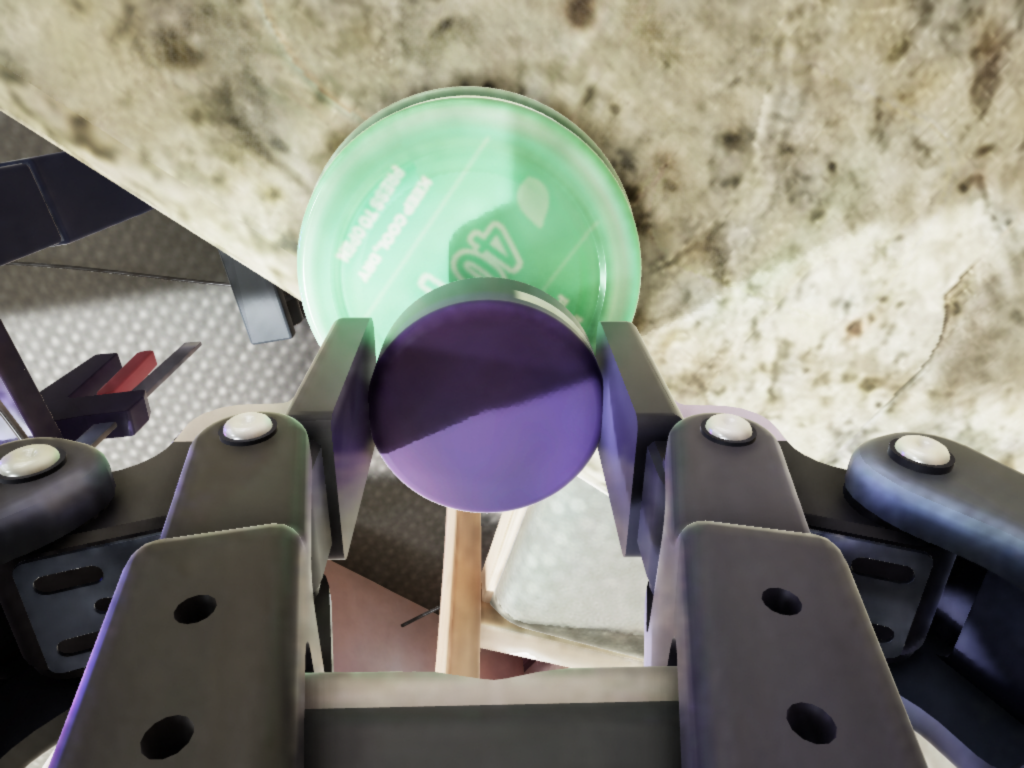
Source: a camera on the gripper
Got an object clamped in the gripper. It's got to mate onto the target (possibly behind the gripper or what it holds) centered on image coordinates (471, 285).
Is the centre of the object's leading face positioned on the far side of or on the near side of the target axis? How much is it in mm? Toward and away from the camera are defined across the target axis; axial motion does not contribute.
far side, 12.6 mm

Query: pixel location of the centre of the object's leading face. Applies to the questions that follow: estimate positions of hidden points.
(487, 381)

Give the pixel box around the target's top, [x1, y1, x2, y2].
[295, 97, 641, 433]

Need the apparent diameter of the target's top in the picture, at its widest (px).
347 px

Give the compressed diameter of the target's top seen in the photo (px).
335 px

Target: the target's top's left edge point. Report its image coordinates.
(295, 281)

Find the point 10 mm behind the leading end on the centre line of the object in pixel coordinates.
(487, 406)

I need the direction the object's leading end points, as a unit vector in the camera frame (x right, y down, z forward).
[-0.04, -0.43, 0.90]

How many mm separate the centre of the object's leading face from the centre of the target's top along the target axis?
19.0 mm

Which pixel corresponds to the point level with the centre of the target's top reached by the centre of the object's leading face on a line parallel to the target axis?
(486, 343)
